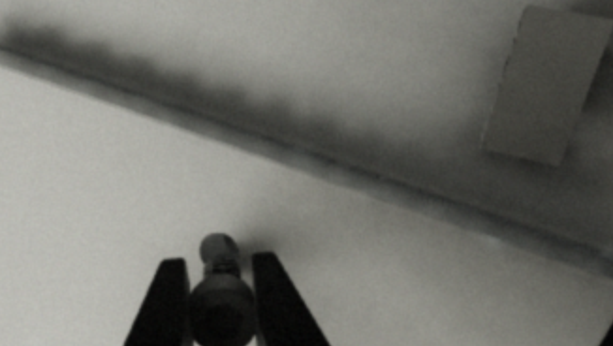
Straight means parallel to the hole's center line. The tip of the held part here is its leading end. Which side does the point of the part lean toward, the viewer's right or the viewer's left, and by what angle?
The viewer's left, 22°
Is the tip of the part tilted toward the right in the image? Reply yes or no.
no
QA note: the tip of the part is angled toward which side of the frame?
Left
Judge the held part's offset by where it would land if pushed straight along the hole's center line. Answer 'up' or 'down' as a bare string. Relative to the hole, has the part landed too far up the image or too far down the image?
down
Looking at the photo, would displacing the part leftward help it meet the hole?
Yes
